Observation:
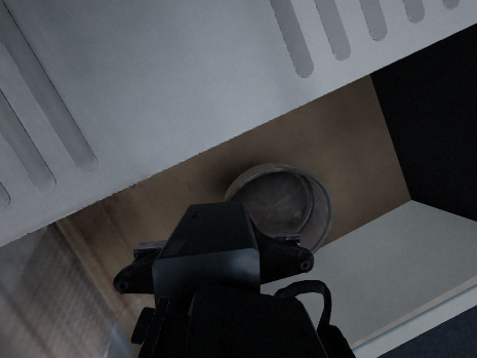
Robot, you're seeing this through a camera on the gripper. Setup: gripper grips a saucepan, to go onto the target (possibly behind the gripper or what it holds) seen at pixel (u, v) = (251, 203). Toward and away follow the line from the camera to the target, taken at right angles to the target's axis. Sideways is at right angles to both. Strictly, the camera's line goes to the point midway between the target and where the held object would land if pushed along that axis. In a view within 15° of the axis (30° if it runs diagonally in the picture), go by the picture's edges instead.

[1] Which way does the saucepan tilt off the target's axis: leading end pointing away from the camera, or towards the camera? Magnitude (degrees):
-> Towards, 11°
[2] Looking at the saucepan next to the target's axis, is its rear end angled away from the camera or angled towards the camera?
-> Away
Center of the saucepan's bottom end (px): (269, 206)
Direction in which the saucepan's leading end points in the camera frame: [-0.17, -0.29, 0.94]
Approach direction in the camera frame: [-0.10, -0.11, 0.99]
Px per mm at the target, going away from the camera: 0.9
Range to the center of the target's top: 20.1 cm
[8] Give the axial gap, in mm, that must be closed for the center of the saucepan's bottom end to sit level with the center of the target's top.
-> Can't tell exactly from this far: about 0 to 19 mm. A closer look would settle it.
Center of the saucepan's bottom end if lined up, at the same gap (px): (253, 208)
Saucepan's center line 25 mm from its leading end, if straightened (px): (274, 216)
